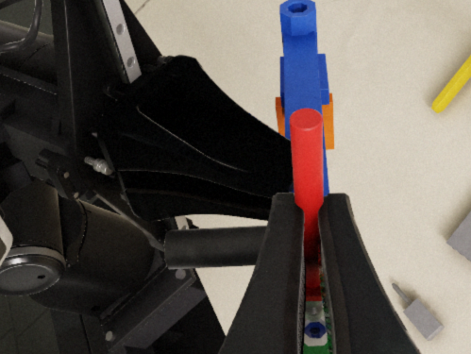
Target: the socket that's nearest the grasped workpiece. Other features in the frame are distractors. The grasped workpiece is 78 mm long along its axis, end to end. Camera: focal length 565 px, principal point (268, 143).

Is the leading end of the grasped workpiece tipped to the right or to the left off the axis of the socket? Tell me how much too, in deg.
left, 1°
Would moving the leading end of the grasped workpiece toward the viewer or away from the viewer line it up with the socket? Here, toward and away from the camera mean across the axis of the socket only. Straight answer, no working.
toward
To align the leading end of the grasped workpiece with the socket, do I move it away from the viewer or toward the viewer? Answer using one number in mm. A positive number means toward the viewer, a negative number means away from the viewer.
+1.8
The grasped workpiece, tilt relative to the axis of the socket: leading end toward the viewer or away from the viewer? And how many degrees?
0°
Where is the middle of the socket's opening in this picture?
(315, 327)
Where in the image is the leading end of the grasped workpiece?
(313, 317)
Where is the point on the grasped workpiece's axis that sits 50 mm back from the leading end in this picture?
(309, 209)
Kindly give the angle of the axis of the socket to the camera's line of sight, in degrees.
26°
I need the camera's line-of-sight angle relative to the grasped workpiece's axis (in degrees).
28°
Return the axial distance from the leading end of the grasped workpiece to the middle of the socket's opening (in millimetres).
3.0 mm
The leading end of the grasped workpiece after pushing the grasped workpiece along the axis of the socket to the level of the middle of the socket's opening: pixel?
(313, 322)
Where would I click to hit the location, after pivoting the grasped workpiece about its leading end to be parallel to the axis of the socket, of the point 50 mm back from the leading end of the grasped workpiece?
(306, 210)
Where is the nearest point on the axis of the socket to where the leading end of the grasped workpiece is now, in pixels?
(314, 322)
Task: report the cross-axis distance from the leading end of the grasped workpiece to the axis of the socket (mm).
1.8 mm
